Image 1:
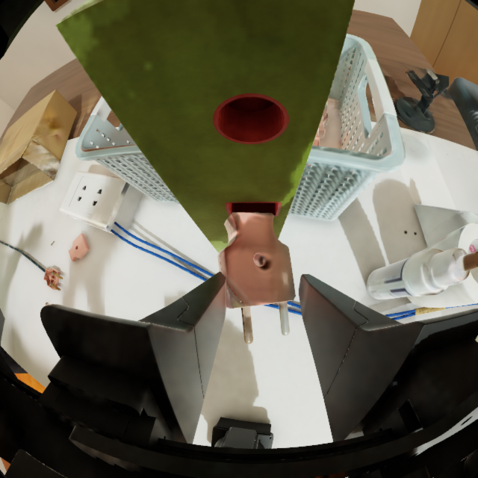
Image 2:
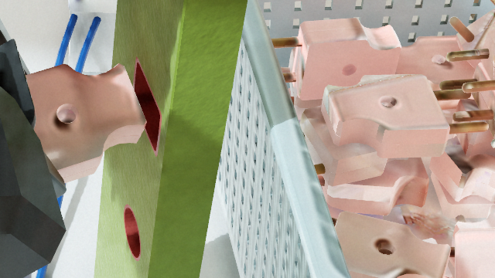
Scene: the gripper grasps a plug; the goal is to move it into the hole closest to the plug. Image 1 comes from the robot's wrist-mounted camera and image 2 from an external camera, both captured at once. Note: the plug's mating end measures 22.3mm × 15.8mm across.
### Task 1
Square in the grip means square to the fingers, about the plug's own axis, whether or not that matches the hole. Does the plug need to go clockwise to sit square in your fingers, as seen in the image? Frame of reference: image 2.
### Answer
No

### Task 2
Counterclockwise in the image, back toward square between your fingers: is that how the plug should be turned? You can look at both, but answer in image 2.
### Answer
Yes

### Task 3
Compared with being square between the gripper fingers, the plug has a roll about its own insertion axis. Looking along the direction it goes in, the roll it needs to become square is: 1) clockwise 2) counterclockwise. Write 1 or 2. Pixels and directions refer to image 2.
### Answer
2

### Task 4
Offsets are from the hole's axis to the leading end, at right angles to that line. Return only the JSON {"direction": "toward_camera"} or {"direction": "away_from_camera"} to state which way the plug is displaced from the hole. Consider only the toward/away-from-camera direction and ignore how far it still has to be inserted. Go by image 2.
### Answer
{"direction": "away_from_camera"}

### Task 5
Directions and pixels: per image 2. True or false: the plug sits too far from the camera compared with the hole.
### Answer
True

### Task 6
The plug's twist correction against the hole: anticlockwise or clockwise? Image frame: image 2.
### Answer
The twist correction is anticlockwise.

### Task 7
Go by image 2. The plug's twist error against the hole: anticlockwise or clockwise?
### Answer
The twist error is clockwise.

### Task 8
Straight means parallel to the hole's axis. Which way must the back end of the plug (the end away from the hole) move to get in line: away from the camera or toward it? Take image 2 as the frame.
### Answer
Away from the camera

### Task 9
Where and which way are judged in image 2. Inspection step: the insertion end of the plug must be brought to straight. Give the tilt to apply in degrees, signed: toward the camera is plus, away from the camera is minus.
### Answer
5°

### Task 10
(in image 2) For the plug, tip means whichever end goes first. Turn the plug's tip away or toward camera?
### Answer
toward

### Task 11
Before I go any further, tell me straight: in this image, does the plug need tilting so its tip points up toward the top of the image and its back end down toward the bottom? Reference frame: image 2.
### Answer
No

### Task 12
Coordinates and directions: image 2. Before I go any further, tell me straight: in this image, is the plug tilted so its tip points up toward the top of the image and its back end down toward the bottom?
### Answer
Yes

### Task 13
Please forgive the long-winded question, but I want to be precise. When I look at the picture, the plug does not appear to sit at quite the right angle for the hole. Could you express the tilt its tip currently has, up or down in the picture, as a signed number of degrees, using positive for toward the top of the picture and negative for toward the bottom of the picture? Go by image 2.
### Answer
+5°

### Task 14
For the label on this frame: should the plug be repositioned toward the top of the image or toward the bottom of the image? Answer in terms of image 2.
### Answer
Bottom
